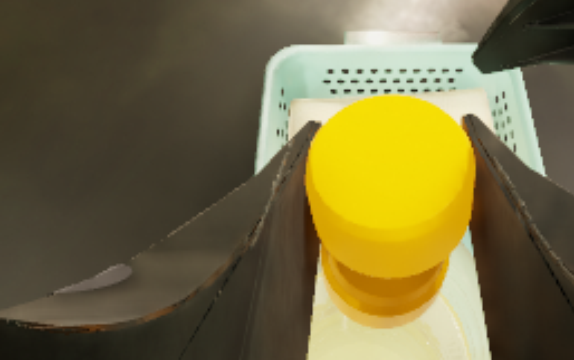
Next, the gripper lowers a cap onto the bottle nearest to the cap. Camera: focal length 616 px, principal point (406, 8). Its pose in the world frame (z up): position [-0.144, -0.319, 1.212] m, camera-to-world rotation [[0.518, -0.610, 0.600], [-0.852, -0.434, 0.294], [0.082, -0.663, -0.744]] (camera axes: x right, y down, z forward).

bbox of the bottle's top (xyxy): [328, 180, 446, 298]
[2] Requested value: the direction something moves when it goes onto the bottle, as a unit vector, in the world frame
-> [0.00, 0.00, -1.00]
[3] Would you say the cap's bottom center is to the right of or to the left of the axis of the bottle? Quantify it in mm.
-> 0 mm
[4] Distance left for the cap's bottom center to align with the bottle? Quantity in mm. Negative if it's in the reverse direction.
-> 0
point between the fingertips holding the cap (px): (389, 111)
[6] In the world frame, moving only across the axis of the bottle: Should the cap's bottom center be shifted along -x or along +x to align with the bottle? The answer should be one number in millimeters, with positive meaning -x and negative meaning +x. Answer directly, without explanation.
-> 0
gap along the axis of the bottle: 19 mm
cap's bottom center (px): (392, 200)
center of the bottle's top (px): (387, 235)
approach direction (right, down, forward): [-0.08, 0.66, 0.74]
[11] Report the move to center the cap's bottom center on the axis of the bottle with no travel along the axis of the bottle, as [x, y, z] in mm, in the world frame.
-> [0.2, 0.0, 0.0]
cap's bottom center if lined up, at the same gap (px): (392, 199)
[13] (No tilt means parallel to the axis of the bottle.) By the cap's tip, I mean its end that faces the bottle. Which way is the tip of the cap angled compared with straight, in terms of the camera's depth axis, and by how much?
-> Toward the camera, 6°
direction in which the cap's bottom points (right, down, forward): [0.02, 0.75, 0.66]
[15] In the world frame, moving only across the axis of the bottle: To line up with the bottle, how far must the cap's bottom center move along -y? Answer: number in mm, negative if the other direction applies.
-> 0
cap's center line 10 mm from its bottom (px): (390, 172)
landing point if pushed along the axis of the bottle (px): (387, 236)
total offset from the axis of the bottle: 0 mm
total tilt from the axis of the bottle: 9°
